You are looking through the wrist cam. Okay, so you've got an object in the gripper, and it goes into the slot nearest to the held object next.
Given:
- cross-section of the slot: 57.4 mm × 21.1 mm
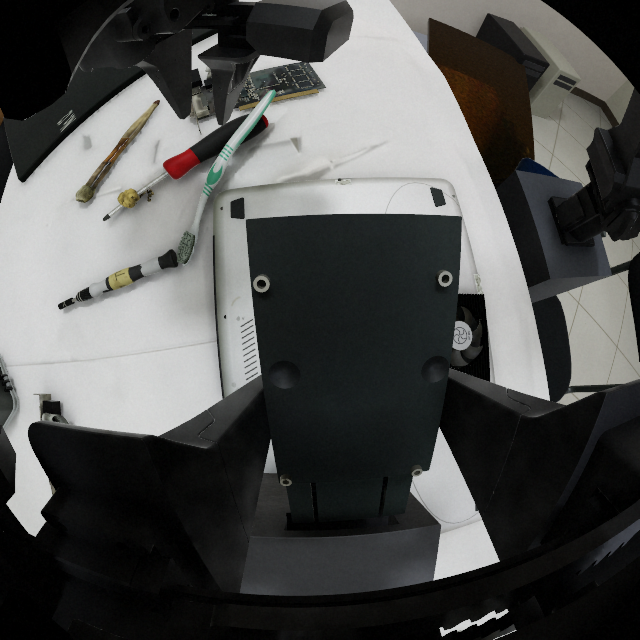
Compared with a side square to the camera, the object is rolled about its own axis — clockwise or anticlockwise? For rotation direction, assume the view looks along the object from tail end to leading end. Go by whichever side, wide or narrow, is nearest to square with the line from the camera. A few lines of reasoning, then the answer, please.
Across its leading end, its midline runs from (293, 507) to (400, 499)
Square to the camera, that would run from (293, 502) to (401, 503)
So it's rolled about 7° anticlockwise
So: Anticlockwise
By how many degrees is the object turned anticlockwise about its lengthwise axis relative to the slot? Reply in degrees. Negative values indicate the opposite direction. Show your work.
Across its leading end, its midline runs from (293, 507) to (400, 499)
Matched to the slot, that would run from (293, 508) to (399, 498)
So it's rolled about 2° clockwise
So: -2
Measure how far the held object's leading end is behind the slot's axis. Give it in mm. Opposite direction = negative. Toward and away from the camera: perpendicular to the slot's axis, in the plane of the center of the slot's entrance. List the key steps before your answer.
Leading end at (347, 505), slot at (340, 520)
Gap along the axis ≈ 8.5 mm
Pushed straight in, it lands at (347, 518)
Its miss has a component of 1.2 px away from the viewer
Scale that way ≈ 0.83 px/mm
Offset = 1.2 / 0.83 = 1.4 mm
So: +1.4
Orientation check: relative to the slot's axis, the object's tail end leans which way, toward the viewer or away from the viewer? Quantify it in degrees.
28° toward
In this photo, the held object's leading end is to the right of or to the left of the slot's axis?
Right
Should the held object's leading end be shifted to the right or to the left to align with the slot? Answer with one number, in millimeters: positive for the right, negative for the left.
-3.4
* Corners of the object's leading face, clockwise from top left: (293, 493), (396, 485), (404, 513), (292, 522)
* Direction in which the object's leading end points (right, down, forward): [0.04, 0.94, 0.33]
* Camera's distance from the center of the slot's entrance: 17.5 cm
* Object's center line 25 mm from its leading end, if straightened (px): (347, 461)
